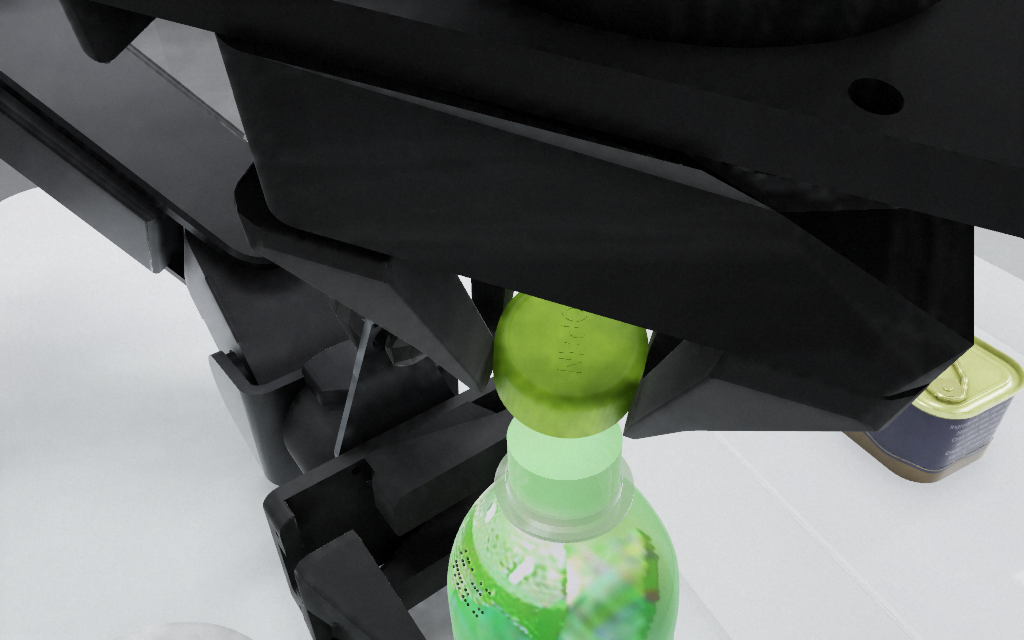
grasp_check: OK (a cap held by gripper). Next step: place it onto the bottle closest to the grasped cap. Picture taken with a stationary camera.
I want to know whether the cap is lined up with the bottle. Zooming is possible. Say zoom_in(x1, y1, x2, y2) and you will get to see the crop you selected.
zoom_in(390, 260, 680, 550)
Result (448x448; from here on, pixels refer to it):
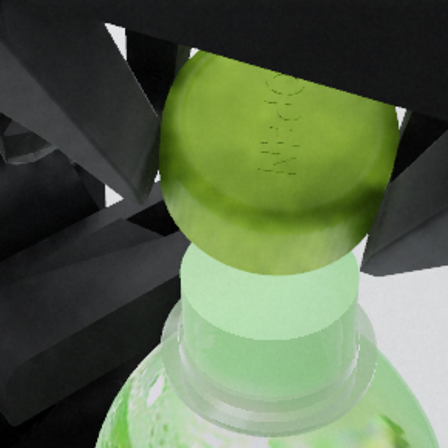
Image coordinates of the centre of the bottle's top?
[269, 271]
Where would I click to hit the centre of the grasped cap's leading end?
[272, 169]
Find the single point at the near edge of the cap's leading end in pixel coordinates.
[266, 275]
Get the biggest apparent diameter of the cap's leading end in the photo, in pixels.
228
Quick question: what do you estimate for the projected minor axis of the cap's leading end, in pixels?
200
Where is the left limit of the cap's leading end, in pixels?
[159, 162]
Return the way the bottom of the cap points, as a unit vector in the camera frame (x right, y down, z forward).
[-0.02, 0.52, 0.86]
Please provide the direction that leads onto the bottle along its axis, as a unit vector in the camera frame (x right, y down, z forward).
[0.02, 0.80, 0.60]
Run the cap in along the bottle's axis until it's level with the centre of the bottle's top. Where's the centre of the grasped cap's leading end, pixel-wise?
[270, 273]
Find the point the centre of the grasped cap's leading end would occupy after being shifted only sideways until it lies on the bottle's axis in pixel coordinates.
[272, 167]
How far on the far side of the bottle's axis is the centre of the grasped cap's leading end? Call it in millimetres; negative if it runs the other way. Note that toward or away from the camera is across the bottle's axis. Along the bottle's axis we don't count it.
-0.4
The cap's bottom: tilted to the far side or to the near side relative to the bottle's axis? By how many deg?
22° to the far side
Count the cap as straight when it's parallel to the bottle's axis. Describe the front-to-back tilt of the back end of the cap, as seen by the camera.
Leaning toward the camera
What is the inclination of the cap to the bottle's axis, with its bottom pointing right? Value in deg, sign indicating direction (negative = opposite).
-4
